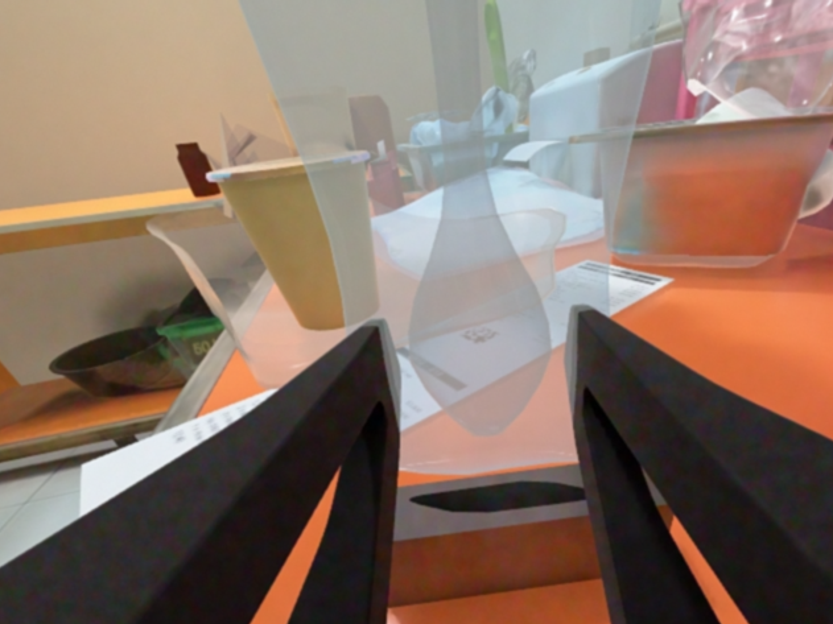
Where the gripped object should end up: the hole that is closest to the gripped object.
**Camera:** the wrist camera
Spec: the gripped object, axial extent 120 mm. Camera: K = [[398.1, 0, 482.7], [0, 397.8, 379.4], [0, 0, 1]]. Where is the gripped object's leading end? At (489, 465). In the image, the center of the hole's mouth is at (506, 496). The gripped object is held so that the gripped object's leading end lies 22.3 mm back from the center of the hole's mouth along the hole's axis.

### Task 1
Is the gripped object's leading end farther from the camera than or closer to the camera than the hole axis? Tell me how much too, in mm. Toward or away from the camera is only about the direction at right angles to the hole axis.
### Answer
11.0 mm closer
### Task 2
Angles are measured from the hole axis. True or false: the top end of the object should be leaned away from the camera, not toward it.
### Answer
False
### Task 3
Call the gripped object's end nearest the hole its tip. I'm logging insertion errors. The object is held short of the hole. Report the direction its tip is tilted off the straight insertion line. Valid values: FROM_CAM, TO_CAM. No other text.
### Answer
TO_CAM
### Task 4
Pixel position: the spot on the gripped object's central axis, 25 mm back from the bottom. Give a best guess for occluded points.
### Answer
(480, 358)
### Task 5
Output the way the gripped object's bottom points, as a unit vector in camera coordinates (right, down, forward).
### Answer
[0.07, 0.86, 0.50]
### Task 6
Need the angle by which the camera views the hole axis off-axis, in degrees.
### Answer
41
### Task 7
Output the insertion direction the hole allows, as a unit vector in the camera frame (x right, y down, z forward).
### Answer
[0.09, 0.84, 0.54]
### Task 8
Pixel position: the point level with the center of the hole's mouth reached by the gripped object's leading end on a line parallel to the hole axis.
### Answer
(497, 533)
